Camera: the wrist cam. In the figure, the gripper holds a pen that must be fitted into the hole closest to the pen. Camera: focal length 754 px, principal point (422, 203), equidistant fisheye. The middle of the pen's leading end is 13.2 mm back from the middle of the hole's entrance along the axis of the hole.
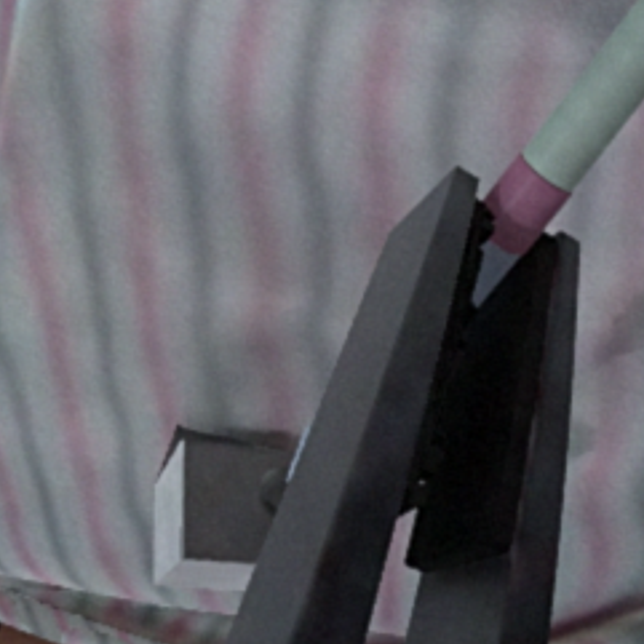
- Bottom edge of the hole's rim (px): (284, 521)
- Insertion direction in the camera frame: [-0.45, 0.57, 0.68]
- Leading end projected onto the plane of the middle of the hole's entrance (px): (273, 499)
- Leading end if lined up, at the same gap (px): (308, 476)
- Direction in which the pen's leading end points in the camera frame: [-0.55, 0.75, 0.35]
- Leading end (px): (294, 482)
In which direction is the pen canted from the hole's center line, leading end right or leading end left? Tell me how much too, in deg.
Left, 9°
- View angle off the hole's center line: 24°
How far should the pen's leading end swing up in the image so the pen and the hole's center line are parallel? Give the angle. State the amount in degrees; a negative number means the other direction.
20
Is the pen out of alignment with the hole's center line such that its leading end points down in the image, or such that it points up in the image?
Down
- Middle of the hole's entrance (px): (286, 494)
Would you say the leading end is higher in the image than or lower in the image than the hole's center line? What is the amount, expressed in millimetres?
Lower, 2 mm
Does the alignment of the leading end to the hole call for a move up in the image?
Yes
